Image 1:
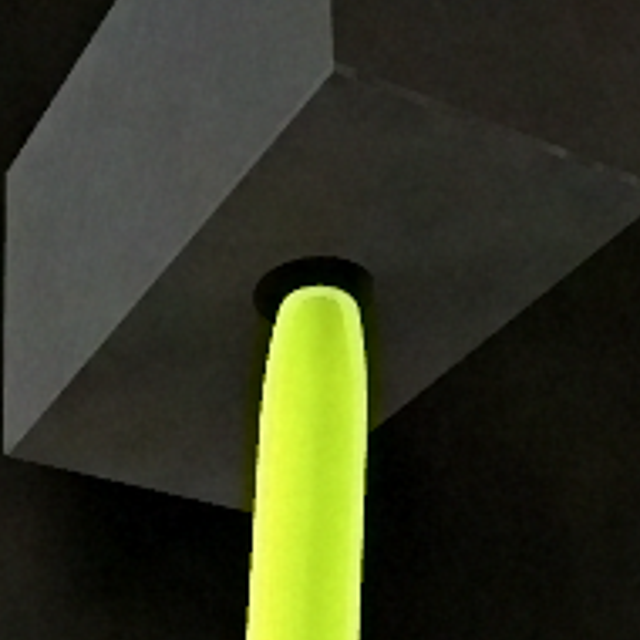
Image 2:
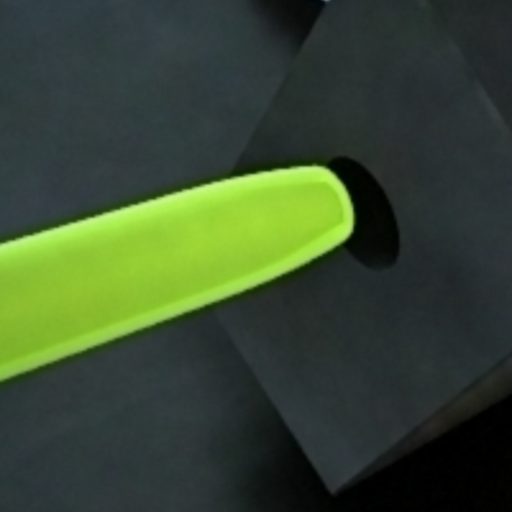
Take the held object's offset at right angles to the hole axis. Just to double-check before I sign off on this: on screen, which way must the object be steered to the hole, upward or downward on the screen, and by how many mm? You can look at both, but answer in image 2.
Downward, 2.5 mm

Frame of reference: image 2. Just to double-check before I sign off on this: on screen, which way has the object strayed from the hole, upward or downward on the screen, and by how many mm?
Upward, 2.5 mm

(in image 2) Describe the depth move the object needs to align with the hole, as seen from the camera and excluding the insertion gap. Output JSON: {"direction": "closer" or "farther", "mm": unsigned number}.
{"direction": "farther", "mm": 2.7}

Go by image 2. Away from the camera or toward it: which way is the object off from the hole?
toward

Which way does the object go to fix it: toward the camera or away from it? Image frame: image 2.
Away from the camera, 2.7 mm.

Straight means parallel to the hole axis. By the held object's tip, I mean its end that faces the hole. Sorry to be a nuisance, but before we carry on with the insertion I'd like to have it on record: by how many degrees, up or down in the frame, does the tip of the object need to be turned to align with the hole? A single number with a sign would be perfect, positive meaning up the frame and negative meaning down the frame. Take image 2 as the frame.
+2°

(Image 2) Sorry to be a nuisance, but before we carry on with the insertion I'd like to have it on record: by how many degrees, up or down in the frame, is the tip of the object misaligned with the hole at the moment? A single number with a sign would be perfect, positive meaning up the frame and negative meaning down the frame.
-2°

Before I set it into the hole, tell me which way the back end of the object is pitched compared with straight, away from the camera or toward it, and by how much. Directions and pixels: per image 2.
Away from the camera by 4°

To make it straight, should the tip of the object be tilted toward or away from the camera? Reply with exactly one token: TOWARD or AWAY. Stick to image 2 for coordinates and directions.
AWAY

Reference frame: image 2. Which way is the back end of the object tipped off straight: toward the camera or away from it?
The back end is tipped away from the camera.
